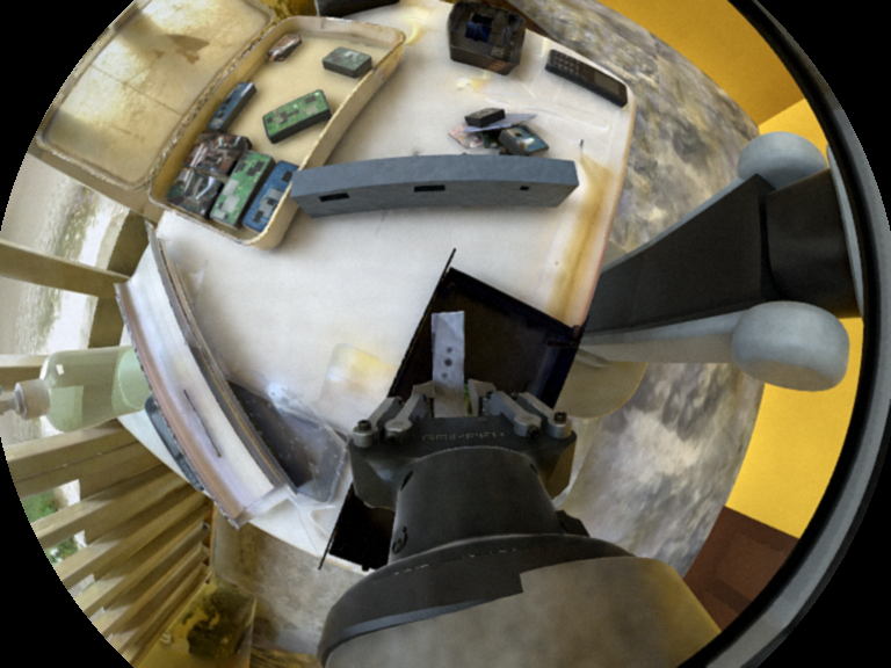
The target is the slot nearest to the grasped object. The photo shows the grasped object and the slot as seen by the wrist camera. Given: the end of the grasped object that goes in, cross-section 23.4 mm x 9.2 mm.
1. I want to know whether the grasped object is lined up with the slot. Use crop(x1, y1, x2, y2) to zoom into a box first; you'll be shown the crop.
crop(190, 70, 560, 440)
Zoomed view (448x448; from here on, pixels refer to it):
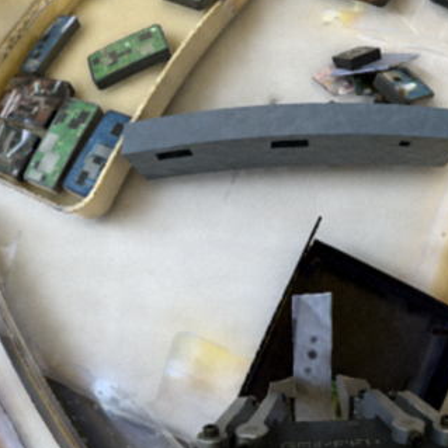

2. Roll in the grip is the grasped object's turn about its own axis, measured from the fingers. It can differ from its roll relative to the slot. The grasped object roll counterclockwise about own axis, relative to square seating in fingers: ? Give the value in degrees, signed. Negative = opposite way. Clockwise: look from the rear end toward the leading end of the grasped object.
-0.6

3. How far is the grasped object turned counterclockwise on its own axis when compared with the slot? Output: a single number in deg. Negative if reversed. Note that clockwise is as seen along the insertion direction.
0.2

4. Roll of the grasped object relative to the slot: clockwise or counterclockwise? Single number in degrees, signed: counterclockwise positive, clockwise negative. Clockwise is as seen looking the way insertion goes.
0.2

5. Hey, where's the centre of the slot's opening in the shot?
(289, 143)

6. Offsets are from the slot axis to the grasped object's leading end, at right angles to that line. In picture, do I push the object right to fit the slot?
No

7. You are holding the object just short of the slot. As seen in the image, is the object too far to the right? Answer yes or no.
Yes

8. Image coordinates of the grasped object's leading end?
(311, 293)

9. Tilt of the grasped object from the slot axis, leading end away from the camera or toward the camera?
Toward

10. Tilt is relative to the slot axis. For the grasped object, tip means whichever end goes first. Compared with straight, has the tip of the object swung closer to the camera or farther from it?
closer

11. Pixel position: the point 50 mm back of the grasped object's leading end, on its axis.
(315, 377)

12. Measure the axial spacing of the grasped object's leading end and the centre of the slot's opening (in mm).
100.1 mm

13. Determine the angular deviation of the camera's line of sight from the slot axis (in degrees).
62.9°

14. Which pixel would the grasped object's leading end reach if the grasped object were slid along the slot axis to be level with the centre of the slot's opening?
(302, 138)

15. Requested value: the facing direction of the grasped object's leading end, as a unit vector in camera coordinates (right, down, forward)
[-0.04, -0.99, -0.09]

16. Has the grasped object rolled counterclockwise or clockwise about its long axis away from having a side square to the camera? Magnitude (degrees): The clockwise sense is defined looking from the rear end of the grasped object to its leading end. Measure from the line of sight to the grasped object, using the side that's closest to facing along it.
Clockwise, 2.8°
